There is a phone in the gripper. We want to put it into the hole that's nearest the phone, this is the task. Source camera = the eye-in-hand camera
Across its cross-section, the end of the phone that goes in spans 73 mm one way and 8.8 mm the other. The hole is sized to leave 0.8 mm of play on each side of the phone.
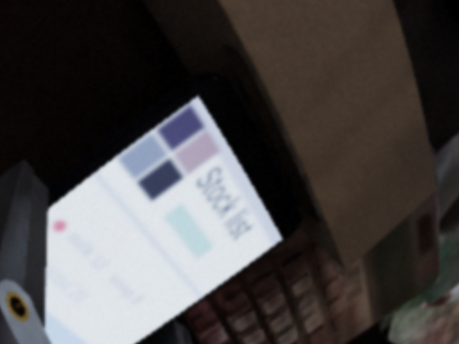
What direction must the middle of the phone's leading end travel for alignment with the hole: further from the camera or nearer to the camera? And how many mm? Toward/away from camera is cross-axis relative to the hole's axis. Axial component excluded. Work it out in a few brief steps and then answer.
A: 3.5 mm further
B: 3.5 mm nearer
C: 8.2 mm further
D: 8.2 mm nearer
Leading end at (268, 149), hole at (279, 142)
Gap along the axis ≈ 2.1 mm
Pushed straight in, it lands at (273, 145)
Its miss has a component of 6.8 px further from the camera
Scale that way ≈ 0.83 px/mm
Offset = 6.8 / 0.83 = 8.2 mm
Answer: D
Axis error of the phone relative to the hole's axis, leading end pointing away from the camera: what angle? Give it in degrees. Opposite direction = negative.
-3
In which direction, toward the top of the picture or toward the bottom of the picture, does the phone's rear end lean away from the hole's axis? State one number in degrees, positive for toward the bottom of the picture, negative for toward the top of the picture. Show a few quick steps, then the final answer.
Leading end at (268, 149)
50 mm back along its center line: (147, 238)
If it were straight, that would be at (149, 241)
The difference has a component of 3.9 px toward the top of the picture
At about 3.03 px/mm, that's 3.9 / 3.03 = 1.3 mm
Its rear end leans asin(1.3 / 50) = 1° that way, so its leading end points toward the bottom of the picture
Answer: -1
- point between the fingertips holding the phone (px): (90, 254)
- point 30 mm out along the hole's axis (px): (205, 199)
